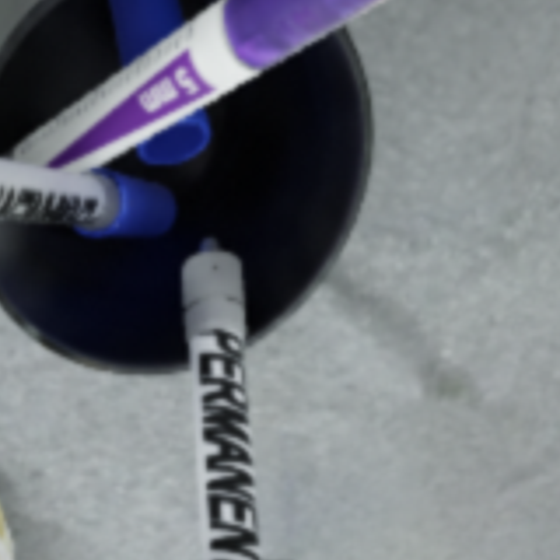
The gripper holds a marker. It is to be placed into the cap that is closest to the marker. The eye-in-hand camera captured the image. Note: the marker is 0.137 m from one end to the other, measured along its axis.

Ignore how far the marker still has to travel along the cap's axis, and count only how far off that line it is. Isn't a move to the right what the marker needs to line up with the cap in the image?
No
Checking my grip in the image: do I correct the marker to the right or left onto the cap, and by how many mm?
Left, 3.1 mm
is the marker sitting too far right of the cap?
yes
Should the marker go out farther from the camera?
No
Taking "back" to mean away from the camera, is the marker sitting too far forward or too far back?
too far back
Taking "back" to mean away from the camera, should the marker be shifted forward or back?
forward
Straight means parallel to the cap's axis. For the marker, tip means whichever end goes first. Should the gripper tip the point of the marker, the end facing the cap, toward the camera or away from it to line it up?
Toward the camera
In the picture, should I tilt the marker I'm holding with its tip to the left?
Yes
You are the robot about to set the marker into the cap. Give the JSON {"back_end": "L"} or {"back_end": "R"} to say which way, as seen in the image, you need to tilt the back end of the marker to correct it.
{"back_end": "R"}
